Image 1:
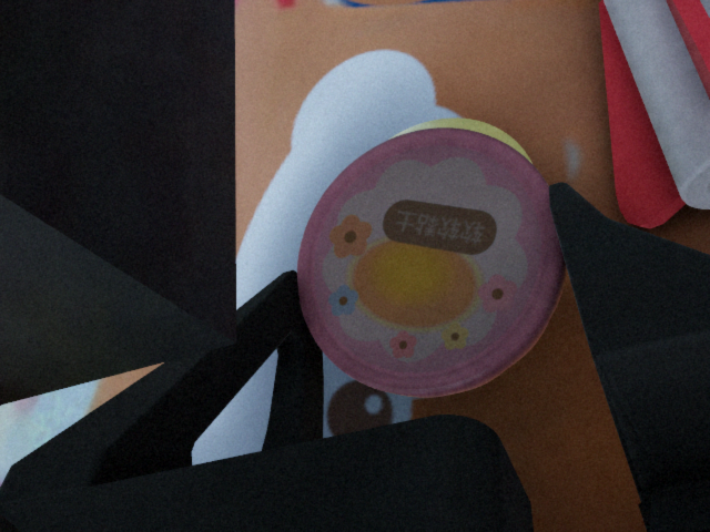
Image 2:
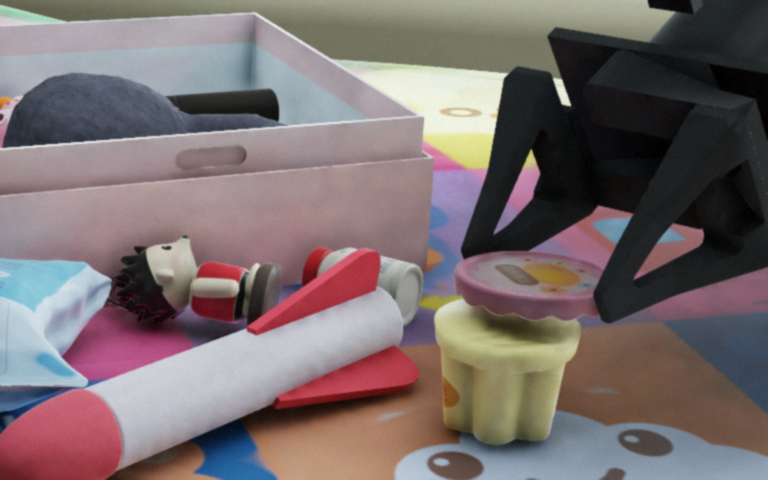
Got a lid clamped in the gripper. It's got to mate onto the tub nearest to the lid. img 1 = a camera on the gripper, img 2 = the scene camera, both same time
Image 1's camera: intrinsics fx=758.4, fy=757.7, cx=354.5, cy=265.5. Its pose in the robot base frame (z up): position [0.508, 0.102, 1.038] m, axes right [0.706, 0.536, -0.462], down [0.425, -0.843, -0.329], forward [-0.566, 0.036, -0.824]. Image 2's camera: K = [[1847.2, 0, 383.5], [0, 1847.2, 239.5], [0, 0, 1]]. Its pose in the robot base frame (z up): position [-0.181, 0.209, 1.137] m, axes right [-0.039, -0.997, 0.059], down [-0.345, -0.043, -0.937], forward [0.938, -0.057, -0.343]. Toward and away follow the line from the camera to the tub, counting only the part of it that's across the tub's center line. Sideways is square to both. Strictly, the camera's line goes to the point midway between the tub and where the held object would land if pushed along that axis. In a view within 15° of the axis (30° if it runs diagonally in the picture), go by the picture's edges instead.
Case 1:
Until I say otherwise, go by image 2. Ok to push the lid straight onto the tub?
No. Tilt the lid's rear end 4 degrees toward the camera, pivoting on its leading end. Shift the lid 8 mm left and 12 mm toward the camera. Then slide it straight on.
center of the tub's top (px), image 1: (429, 218)
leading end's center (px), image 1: (432, 265)
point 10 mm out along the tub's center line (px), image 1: (412, 200)
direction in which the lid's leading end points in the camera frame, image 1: [0.41, 0.30, 0.86]
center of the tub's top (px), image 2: (507, 323)
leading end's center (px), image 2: (534, 296)
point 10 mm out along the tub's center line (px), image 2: (510, 297)
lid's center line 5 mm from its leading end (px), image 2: (535, 282)
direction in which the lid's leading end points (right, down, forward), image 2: [-0.05, 0.96, 0.28]
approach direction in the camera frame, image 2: [-0.06, 0.94, 0.34]
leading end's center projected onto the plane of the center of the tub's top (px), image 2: (532, 312)
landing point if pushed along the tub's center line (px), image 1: (443, 275)
